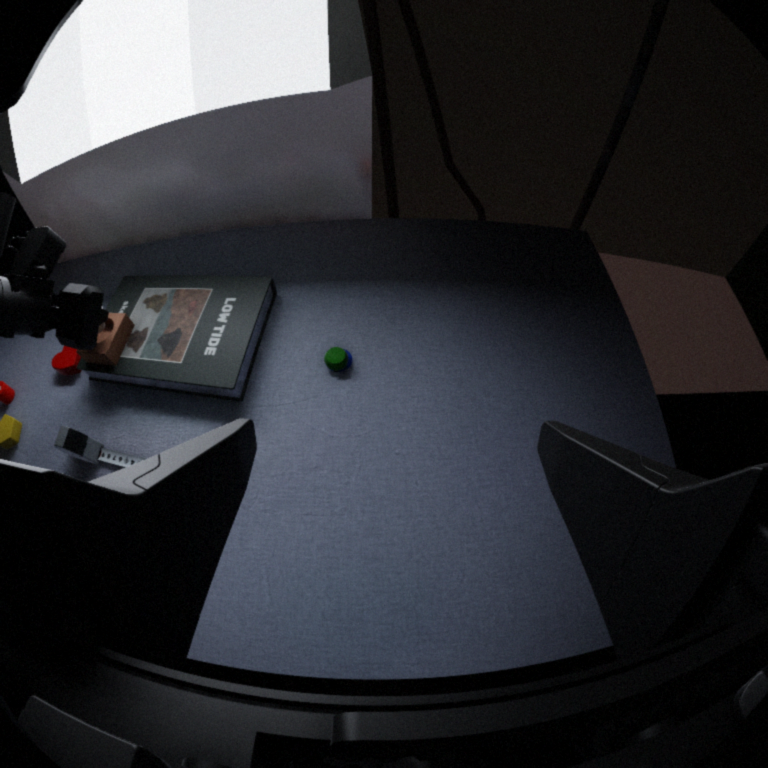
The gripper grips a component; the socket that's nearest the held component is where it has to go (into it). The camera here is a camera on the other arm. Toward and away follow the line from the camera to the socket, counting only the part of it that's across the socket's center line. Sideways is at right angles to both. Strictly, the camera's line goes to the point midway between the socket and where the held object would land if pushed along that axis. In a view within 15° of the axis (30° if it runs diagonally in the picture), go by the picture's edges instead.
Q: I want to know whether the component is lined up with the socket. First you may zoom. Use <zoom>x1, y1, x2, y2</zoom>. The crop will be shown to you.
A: <zoom>60, 280, 160, 380</zoom>
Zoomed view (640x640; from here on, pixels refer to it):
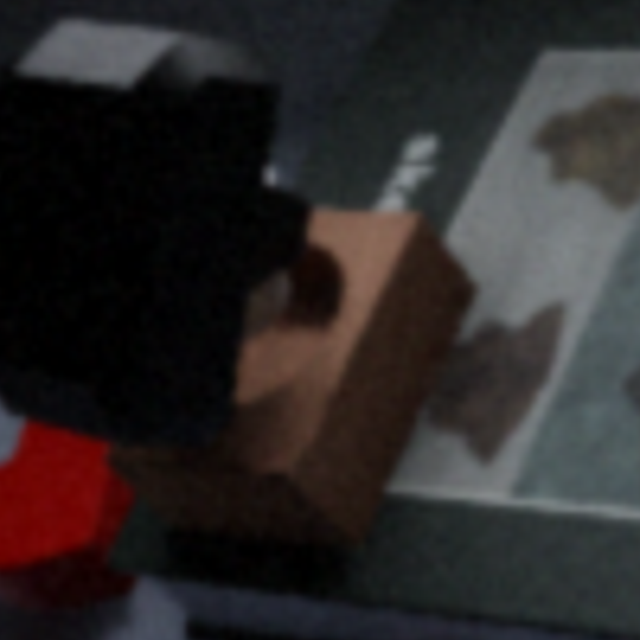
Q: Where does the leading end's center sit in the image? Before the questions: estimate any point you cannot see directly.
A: [249, 306]
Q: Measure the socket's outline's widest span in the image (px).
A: 190 px
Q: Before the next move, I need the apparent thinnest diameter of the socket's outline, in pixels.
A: 110 px
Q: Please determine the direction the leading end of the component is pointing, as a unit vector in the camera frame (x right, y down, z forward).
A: [-0.01, 0.50, 0.86]
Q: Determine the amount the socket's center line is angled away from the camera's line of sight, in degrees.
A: 53 degrees
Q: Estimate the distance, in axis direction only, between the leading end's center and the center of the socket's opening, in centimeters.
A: 0.5 cm
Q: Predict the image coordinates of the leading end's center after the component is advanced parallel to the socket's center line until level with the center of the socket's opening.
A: [262, 320]
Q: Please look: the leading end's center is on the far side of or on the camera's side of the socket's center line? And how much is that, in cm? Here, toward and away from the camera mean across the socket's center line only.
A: Unclear from this view: probably between 0.5 cm to the camera's side and 0.4 cm to the far side. I'd look again from closer, or from another side.
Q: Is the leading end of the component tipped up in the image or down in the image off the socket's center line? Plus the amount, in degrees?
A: Down, 2 degrees
